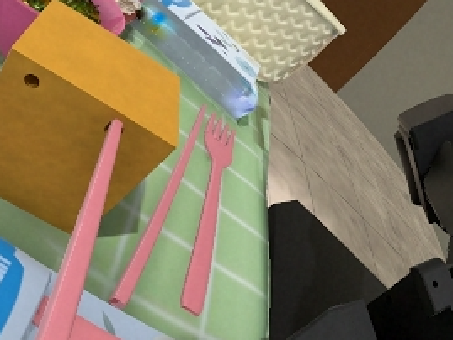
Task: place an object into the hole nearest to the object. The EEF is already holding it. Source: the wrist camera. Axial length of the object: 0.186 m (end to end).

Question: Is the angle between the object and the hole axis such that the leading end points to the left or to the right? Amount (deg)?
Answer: right, 1.3 degrees
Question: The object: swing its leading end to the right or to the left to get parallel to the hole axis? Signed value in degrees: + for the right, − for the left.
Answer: -1.3
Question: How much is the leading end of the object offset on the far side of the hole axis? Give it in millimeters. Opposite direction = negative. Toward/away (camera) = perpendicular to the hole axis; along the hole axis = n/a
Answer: -2.6
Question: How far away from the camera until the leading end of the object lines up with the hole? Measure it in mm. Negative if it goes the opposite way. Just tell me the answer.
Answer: 2.6
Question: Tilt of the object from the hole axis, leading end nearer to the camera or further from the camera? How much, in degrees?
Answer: further, 0.2 degrees
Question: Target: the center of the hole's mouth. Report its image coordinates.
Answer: [113, 129]
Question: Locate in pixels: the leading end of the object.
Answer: [116, 123]
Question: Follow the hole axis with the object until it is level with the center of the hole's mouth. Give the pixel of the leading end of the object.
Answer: [116, 123]
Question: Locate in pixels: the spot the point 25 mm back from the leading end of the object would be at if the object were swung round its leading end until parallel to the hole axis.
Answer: [101, 185]
